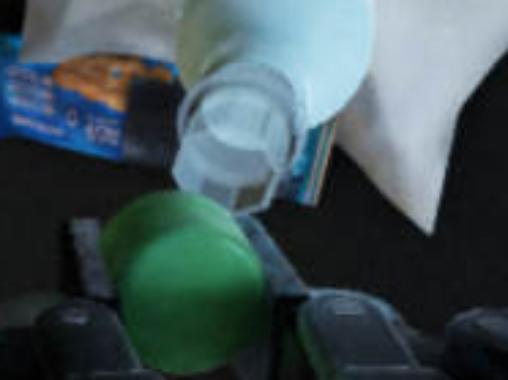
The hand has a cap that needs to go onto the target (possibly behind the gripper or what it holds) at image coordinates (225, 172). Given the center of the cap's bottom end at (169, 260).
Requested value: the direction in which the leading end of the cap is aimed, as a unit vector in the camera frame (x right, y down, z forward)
[-0.02, -0.32, 0.95]
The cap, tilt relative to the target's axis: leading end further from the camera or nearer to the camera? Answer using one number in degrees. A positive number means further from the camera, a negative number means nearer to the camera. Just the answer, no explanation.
17
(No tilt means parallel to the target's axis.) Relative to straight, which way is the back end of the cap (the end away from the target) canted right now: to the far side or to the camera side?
Camera side
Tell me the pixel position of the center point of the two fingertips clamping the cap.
(154, 266)
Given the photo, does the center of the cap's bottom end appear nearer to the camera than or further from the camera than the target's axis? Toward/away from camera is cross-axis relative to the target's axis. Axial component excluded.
further
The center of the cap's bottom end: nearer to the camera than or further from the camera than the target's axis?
further
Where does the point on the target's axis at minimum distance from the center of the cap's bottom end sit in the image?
(202, 243)
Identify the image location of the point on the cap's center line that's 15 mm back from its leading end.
(186, 298)
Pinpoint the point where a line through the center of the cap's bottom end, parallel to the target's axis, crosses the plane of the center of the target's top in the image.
(196, 190)
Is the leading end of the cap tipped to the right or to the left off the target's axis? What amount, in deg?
left, 18°
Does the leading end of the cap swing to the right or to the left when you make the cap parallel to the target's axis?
right
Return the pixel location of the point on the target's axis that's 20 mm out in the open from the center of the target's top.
(207, 227)
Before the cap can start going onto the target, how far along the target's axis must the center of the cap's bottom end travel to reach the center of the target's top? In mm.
25.3 mm
